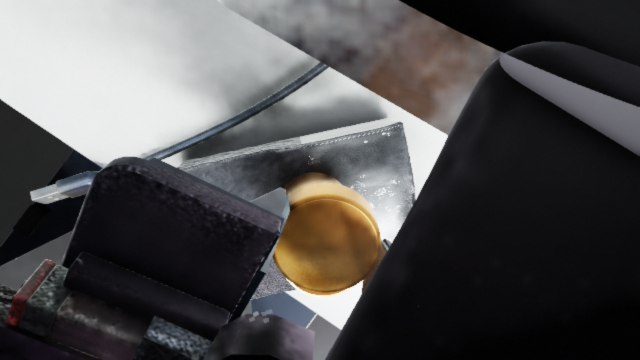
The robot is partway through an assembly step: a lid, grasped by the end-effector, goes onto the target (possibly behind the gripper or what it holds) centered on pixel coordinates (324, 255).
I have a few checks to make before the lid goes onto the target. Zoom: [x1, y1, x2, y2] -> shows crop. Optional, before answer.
[180, 60, 450, 330]
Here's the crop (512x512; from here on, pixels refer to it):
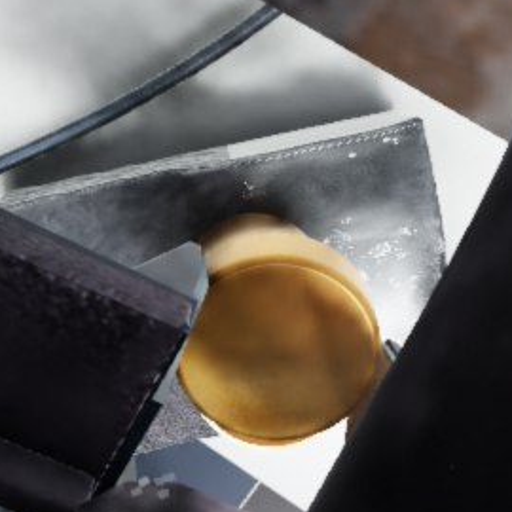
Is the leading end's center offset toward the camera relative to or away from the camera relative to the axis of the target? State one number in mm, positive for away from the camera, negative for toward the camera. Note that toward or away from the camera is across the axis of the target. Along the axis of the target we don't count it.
-9.8
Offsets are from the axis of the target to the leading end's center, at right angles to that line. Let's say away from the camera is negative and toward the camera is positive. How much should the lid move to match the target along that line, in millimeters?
-9.8 mm
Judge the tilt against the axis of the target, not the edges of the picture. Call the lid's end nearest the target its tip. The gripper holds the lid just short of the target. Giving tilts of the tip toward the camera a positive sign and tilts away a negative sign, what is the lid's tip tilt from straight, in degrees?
+8°
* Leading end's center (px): (275, 324)
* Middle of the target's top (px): (274, 369)
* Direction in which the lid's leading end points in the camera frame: [0.00, -0.36, 0.93]
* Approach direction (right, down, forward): [-0.07, -0.20, 0.98]
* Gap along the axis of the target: 5.6 mm
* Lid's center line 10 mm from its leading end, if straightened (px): (281, 343)
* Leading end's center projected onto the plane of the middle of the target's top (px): (273, 314)
